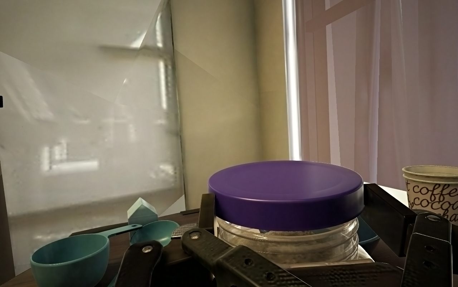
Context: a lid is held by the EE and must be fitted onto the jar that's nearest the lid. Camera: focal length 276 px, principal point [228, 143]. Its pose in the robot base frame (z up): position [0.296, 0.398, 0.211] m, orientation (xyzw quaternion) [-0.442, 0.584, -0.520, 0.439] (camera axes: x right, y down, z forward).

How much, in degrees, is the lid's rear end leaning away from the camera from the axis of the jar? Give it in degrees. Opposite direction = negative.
-4
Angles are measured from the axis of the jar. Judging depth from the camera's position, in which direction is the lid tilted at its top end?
Toward the camera's position
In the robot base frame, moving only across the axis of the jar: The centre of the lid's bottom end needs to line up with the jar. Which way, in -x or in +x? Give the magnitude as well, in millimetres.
1 mm +x
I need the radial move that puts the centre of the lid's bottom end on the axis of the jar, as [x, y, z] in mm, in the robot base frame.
[0.7, -1.6, 0.0]
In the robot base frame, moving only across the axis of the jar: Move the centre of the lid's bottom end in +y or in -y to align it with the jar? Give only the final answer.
-y
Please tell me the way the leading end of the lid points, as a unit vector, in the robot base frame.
[0.06, -0.02, -1.00]
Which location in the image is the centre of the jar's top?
[284, 208]
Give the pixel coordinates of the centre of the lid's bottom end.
[282, 197]
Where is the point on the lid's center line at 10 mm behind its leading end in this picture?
[281, 182]
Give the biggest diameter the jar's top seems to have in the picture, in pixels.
138
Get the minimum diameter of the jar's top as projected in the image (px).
44
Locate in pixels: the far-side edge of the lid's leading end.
[281, 177]
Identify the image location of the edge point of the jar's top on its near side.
[285, 236]
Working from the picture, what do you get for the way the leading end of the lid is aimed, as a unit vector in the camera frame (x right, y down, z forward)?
[0.06, 0.99, 0.14]
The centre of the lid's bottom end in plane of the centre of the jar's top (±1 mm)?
No
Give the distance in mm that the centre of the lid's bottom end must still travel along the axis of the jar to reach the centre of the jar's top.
8 mm
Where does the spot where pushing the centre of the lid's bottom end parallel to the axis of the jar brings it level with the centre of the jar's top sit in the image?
[282, 209]
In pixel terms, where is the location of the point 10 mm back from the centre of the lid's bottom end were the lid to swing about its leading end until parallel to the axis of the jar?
[281, 182]
